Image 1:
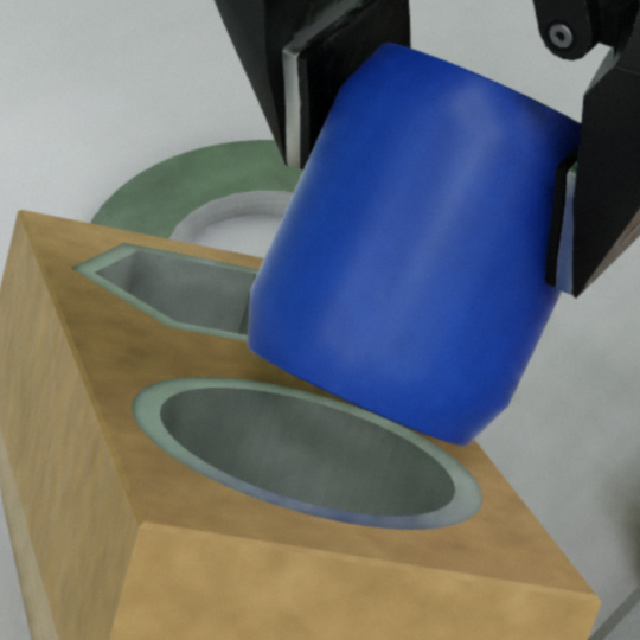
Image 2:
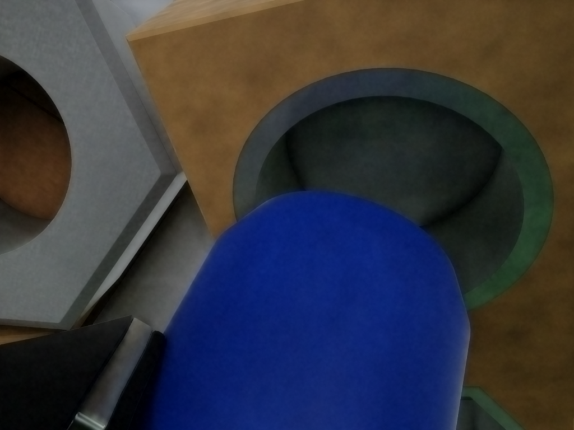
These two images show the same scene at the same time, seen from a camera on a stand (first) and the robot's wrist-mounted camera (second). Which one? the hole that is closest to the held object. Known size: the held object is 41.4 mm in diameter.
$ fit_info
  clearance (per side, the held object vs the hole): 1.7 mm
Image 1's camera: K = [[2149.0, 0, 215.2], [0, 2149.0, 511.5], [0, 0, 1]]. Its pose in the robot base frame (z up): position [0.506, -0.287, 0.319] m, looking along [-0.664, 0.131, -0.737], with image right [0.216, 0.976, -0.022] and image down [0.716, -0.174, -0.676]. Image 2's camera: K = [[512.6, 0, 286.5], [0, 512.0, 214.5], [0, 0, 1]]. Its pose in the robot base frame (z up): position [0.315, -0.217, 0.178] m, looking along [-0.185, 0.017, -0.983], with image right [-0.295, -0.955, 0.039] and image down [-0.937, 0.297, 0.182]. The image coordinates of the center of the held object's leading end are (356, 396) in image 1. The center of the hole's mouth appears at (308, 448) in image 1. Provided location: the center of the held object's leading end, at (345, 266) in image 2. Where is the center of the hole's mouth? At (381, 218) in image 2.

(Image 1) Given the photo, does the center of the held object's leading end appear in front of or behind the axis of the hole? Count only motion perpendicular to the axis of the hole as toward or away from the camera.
Behind
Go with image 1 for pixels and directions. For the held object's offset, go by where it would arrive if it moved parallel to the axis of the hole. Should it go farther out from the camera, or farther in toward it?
Farther in toward the camera, 5.1 mm.
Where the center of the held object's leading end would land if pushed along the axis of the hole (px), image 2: (350, 236)
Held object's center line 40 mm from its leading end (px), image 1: (471, 145)
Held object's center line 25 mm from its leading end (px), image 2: (294, 409)
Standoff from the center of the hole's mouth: 8.2 mm
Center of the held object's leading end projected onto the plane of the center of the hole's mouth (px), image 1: (341, 446)
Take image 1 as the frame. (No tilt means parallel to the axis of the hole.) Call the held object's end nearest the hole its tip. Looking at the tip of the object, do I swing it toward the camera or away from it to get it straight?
Away
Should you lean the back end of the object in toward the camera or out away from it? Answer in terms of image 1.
toward
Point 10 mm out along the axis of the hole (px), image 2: (378, 256)
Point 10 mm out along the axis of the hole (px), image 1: (326, 385)
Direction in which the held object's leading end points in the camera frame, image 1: [-0.41, 0.90, 0.14]
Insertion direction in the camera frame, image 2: [0.20, -0.59, 0.78]
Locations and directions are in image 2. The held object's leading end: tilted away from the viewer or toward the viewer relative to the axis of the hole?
Toward
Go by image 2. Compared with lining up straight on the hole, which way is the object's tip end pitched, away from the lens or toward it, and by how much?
Toward the lens, 12.8°
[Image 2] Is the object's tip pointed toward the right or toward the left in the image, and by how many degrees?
Toward the right, 8.7°
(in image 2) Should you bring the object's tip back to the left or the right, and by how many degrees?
The left, 8.7°
